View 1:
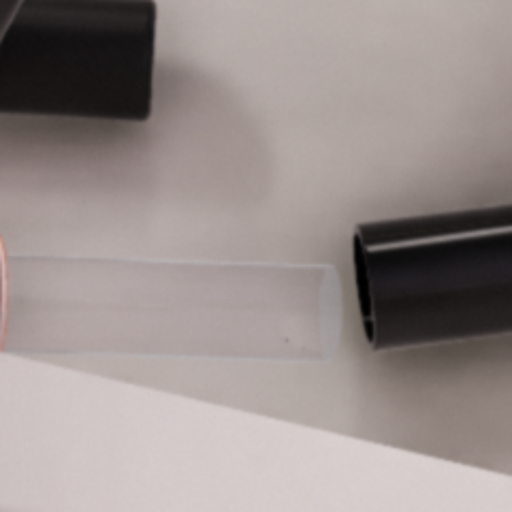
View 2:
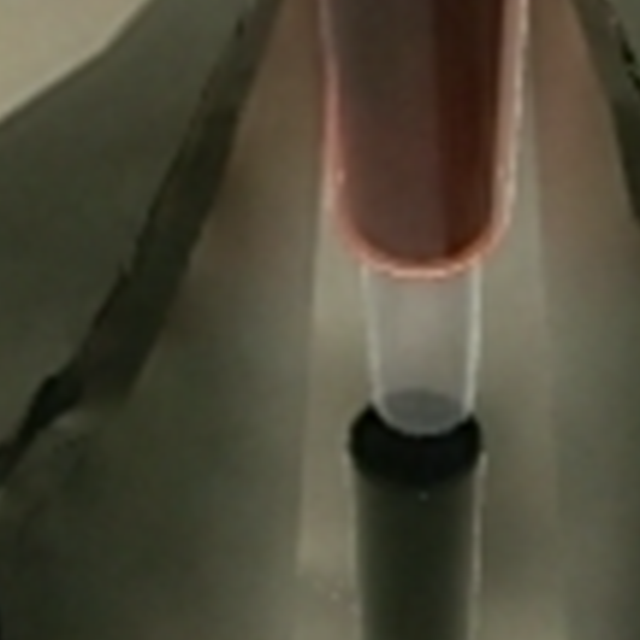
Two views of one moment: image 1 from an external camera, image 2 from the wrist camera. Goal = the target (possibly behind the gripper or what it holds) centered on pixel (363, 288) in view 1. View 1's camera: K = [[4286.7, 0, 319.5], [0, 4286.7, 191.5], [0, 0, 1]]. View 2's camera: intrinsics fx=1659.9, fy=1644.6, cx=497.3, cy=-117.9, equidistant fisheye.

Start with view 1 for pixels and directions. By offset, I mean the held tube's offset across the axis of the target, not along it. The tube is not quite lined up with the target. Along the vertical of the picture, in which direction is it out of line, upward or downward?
Downward
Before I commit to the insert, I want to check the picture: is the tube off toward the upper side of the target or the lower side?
It's off toward the lower side in the picture.
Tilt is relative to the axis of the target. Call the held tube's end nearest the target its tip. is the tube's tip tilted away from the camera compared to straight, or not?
yes
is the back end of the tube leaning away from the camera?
no
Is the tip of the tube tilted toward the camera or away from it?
away
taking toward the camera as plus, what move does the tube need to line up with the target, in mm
+3 mm
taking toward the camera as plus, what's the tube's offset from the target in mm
-3 mm
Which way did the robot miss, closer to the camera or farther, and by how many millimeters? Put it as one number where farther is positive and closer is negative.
+3 mm
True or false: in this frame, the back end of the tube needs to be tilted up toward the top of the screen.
False
